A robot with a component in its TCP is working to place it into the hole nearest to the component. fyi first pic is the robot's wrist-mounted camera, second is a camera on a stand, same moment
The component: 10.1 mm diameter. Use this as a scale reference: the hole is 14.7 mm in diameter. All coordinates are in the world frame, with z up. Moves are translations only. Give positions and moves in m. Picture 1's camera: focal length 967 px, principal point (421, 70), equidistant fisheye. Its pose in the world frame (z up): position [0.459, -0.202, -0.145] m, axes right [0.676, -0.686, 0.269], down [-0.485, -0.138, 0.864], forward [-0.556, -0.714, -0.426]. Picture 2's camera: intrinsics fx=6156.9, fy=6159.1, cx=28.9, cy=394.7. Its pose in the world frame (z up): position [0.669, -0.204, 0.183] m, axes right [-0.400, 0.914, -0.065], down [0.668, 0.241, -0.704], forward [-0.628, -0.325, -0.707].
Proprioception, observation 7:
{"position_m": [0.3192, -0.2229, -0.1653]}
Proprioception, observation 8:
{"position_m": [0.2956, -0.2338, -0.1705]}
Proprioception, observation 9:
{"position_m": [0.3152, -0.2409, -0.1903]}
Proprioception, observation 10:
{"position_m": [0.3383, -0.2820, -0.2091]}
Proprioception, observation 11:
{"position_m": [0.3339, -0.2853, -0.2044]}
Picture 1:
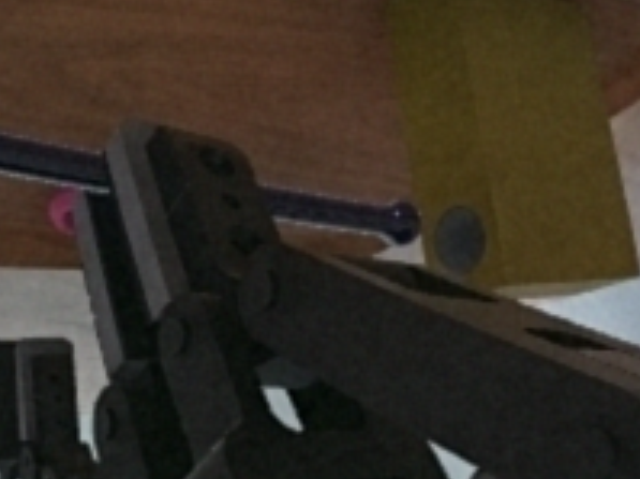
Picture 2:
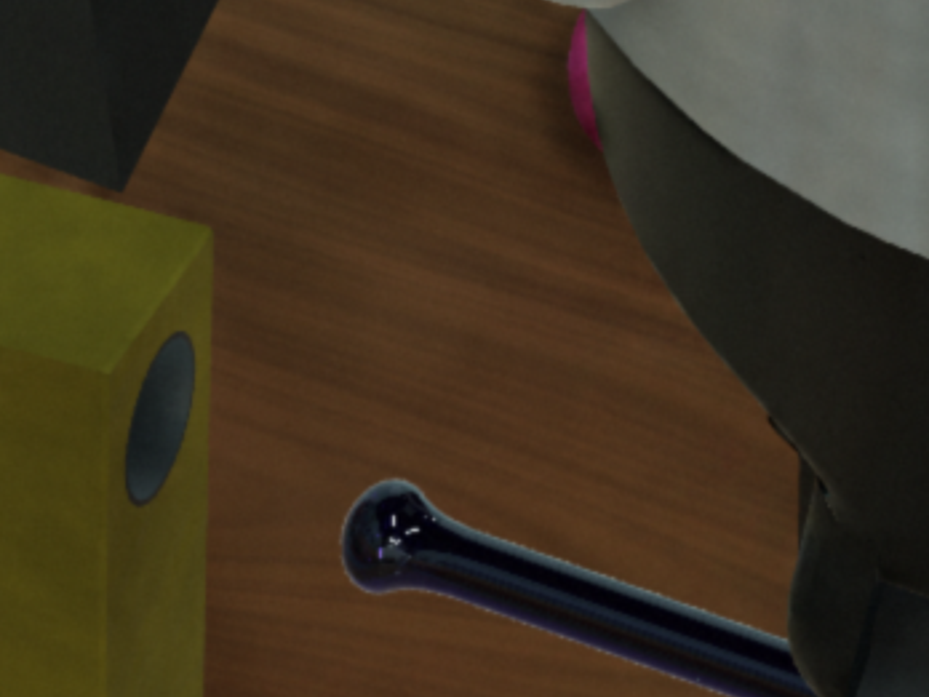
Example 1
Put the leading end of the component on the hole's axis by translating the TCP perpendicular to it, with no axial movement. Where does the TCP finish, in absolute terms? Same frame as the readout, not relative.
[0.3290, -0.2853, -0.2031]
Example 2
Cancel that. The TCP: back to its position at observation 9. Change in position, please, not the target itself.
[-0.0187, 0.0444, 0.0141]
